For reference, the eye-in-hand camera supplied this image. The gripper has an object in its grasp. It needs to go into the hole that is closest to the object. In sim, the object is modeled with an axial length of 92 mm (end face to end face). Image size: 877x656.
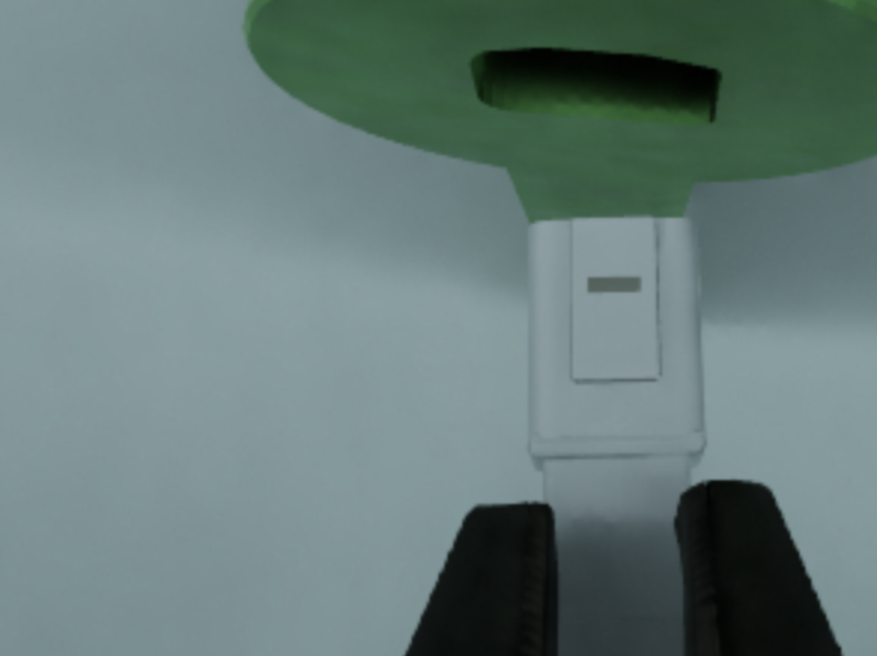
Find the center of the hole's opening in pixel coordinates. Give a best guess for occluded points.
(595, 86)
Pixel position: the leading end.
(614, 228)
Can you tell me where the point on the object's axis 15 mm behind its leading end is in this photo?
(607, 474)
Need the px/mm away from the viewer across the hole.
4.8
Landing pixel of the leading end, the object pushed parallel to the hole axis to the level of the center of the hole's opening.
(624, 102)
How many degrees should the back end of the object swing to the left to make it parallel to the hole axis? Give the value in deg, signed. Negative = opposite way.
3
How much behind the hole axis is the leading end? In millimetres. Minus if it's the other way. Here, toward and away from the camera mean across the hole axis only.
2.8
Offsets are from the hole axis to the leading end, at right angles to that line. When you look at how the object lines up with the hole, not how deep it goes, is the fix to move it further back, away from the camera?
No
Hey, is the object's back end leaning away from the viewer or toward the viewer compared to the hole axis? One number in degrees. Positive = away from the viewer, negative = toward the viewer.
0
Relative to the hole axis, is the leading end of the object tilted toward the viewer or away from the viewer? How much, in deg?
0°
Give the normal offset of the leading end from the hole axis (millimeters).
3.5
